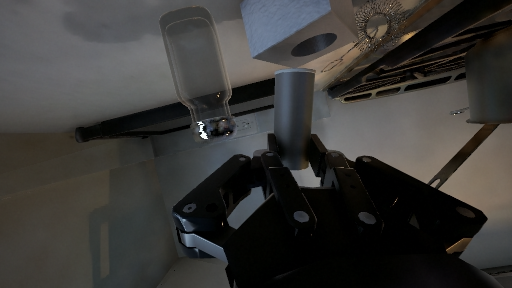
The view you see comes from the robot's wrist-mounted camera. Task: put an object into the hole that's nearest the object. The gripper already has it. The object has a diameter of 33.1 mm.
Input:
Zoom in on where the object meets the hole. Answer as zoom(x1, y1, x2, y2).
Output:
zoom(190, 10, 390, 210)
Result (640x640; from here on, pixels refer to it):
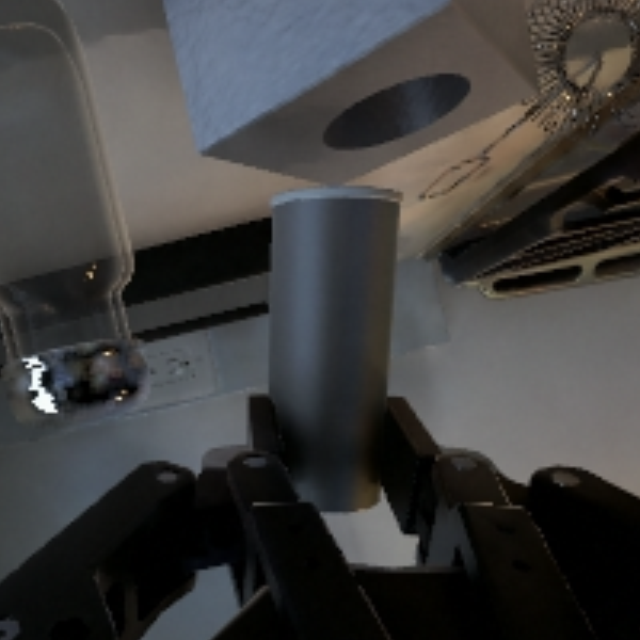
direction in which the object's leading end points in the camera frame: [0.01, -0.98, -0.21]
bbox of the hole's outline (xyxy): [322, 73, 470, 149]
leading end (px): [335, 197]
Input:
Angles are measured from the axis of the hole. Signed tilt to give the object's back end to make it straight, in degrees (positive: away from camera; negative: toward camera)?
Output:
-5°
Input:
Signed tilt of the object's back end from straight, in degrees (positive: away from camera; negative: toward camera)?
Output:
+5°
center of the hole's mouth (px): [393, 115]
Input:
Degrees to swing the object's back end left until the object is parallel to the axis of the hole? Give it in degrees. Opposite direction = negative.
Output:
-15
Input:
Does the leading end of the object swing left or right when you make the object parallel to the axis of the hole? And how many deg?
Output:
left, 15 degrees
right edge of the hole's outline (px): [470, 88]
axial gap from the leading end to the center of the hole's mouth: 15 mm
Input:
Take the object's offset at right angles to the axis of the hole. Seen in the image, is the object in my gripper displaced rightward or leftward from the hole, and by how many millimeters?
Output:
Leftward, 18 mm
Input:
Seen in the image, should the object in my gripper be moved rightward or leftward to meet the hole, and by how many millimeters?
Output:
Rightward, 18 mm
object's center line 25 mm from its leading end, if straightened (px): [356, 293]
